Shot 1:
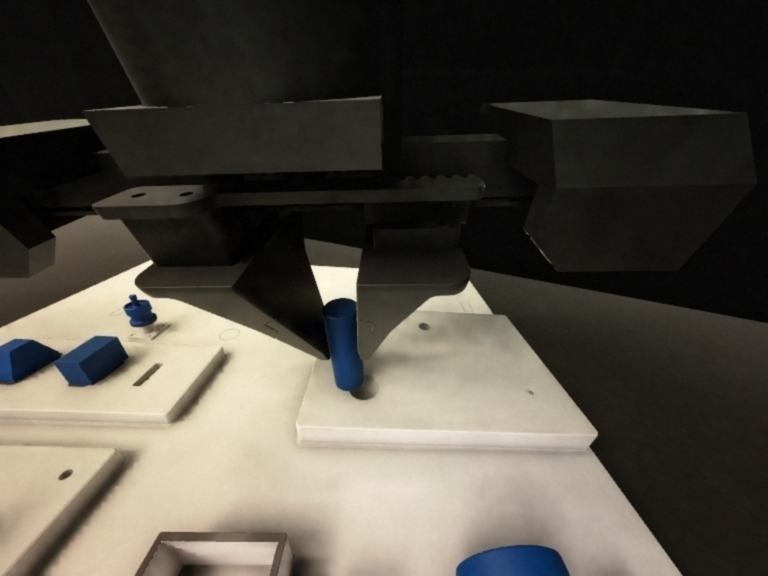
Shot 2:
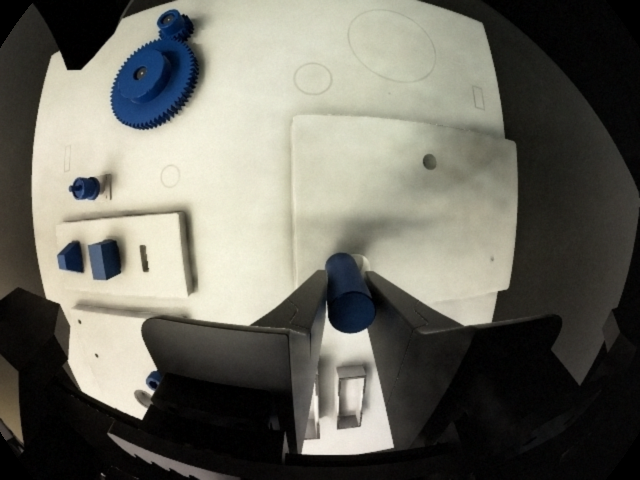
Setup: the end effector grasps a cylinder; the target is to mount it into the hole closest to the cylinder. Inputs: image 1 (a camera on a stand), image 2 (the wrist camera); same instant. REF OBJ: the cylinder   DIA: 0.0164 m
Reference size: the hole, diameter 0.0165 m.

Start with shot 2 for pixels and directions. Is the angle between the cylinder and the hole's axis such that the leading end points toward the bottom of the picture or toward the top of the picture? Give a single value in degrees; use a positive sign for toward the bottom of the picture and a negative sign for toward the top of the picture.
-3
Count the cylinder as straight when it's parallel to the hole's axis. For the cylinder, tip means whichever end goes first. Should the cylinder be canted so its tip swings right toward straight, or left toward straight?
Left
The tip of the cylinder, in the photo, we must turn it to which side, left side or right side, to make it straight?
left
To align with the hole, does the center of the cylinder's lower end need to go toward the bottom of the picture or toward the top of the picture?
Down
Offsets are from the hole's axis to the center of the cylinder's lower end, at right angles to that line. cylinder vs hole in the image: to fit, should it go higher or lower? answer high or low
low
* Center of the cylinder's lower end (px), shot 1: (349, 378)
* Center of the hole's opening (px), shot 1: (363, 386)
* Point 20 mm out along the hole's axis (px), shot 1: (365, 360)
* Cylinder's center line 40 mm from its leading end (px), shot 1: (342, 322)
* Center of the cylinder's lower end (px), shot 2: (340, 267)
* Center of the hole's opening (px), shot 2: (354, 269)
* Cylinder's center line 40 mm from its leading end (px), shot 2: (349, 302)
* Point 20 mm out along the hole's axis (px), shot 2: (364, 281)
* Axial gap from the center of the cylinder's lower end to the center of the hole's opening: 3.2 mm
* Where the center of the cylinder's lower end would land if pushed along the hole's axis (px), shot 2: (339, 266)
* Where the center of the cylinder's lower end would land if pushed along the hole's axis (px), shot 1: (349, 382)
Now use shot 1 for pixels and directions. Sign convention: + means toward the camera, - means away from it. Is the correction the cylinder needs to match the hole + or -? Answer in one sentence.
The correction is +.
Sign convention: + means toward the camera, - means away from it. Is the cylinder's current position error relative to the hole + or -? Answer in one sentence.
The error is -.
